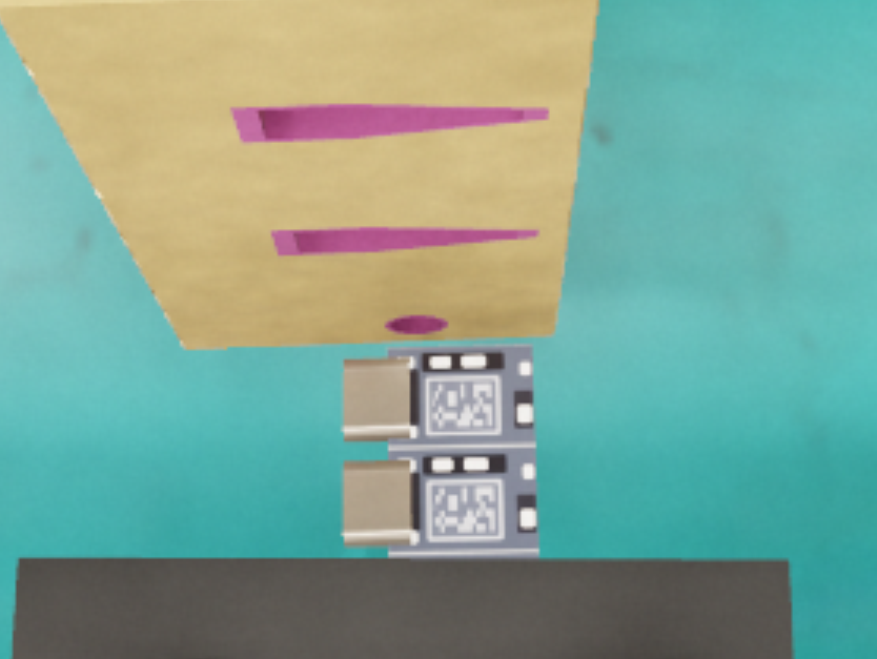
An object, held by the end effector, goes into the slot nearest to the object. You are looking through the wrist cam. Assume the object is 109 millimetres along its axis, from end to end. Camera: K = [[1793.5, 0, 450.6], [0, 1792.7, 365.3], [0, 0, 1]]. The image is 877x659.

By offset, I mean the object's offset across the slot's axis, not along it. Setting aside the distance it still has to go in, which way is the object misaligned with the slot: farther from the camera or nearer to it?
Farther
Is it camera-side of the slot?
No.
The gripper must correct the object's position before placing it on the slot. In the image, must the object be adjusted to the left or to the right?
To the left
